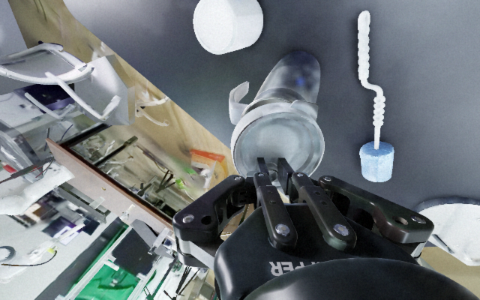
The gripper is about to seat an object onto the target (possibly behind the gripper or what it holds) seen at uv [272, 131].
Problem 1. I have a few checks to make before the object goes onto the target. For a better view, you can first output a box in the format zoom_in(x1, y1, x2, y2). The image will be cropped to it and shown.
zoom_in(220, 40, 360, 180)
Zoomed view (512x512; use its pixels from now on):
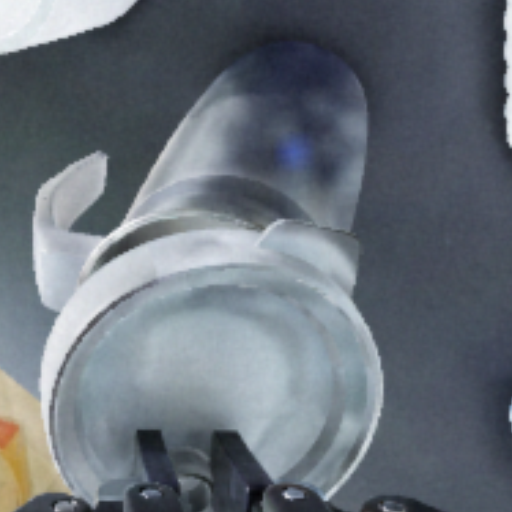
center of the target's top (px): (192, 336)
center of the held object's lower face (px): (199, 387)
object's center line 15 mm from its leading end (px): (208, 413)
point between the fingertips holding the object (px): (183, 460)
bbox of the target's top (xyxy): [73, 210, 334, 436]
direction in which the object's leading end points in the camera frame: [0.01, -0.49, 0.87]
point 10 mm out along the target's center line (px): (185, 353)
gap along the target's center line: 21 mm
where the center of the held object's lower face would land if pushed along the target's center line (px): (212, 349)
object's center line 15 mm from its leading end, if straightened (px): (187, 419)
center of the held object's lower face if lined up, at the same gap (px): (177, 373)
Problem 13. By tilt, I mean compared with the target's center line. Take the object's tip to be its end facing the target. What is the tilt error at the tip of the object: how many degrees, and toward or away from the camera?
15° away from the camera
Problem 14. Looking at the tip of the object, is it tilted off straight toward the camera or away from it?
Away
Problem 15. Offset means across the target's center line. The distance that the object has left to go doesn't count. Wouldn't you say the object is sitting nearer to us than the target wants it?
No
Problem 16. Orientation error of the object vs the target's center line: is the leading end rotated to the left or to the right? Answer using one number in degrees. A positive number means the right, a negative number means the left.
-18
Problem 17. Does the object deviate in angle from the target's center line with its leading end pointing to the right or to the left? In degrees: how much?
left, 18°
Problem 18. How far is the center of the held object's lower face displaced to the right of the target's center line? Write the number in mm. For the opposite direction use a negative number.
+7
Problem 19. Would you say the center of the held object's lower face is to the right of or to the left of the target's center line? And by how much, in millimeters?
right, 7 mm
